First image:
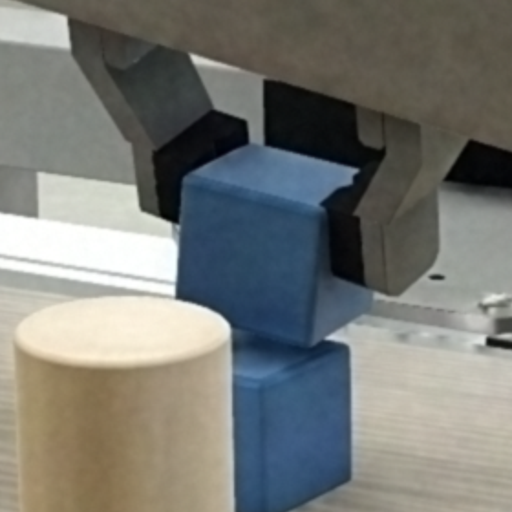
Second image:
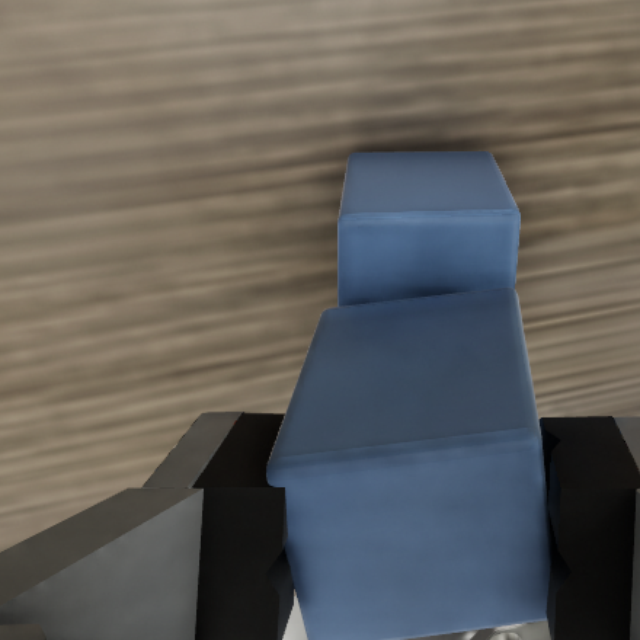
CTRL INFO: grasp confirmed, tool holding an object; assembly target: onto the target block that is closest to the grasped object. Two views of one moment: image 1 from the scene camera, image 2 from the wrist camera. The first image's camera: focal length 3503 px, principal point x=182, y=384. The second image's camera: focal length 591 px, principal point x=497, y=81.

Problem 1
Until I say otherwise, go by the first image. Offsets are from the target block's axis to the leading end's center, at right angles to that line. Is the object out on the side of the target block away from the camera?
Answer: Yes

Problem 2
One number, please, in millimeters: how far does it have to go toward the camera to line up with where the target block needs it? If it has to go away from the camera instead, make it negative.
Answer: +7.6 mm

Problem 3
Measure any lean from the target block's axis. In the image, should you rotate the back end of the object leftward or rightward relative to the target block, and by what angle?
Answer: Leftward, 6°

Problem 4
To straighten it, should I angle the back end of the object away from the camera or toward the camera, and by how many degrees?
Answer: Away from the camera, 3 degrees

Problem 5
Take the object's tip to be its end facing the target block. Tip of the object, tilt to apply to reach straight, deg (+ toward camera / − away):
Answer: 3°

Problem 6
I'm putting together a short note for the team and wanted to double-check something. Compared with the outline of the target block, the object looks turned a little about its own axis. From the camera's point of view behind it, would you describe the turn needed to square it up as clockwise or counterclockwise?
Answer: Clockwise

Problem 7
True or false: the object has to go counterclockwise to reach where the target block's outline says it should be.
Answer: False.

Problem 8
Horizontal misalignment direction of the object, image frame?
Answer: right

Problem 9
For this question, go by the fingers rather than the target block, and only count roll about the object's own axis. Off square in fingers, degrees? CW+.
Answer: -9°
